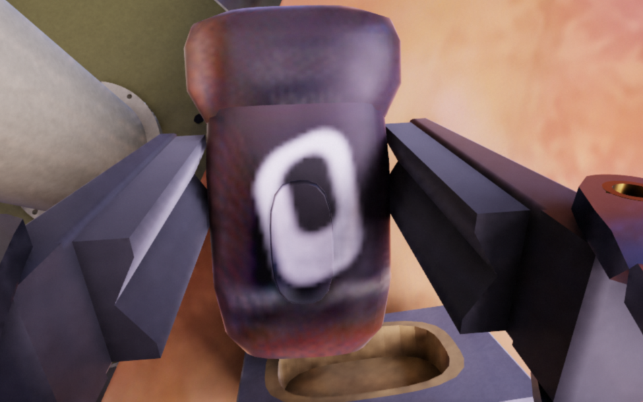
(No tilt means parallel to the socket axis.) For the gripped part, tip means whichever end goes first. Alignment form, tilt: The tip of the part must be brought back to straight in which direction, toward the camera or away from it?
The tip must be brought back 6° away from the camera.
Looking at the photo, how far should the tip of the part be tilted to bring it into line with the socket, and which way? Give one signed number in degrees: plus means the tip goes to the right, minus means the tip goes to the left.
5°
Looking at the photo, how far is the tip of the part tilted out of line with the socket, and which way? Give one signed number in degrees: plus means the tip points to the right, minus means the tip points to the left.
-5°
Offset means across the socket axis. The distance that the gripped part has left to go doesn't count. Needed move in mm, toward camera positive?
6 mm
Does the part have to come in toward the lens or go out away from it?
in
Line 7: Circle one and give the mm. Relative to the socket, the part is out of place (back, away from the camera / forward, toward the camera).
Back, away from the camera, 6 mm
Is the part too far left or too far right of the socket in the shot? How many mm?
Left, 15 mm
